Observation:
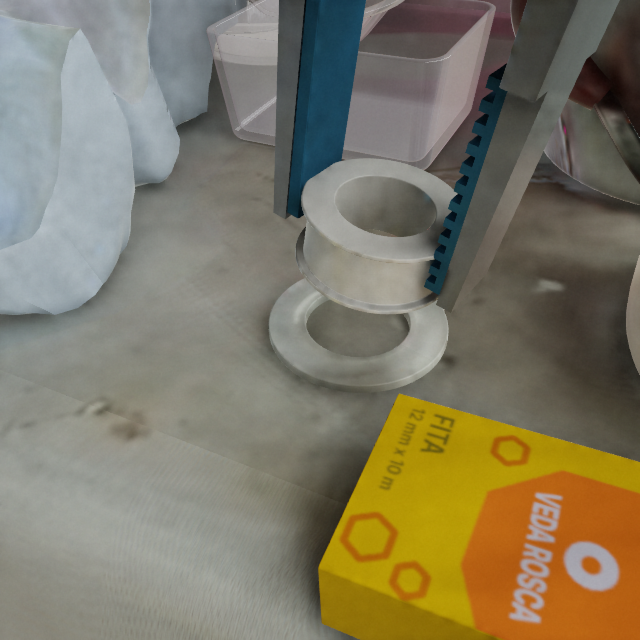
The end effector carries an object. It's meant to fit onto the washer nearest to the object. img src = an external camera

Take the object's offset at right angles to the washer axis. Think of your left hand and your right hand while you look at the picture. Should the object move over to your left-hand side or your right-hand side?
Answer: It should move over to the left-hand side.
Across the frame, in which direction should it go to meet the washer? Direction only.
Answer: left
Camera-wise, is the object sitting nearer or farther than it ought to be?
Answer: nearer
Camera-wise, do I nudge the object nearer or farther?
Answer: farther
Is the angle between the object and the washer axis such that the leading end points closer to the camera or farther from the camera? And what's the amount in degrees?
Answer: farther, 5°
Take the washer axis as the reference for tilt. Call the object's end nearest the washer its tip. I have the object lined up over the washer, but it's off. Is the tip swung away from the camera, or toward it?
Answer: Away from the camera.
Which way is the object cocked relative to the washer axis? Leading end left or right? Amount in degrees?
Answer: left, 9°
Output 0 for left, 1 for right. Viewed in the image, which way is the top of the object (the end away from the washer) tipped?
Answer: 1
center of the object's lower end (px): (373, 259)
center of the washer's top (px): (357, 319)
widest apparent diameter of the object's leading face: 158 px
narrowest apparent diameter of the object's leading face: 100 px
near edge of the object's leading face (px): (372, 314)
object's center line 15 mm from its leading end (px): (385, 206)
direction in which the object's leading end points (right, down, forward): [-0.11, 0.70, 0.71]
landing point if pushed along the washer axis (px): (371, 361)
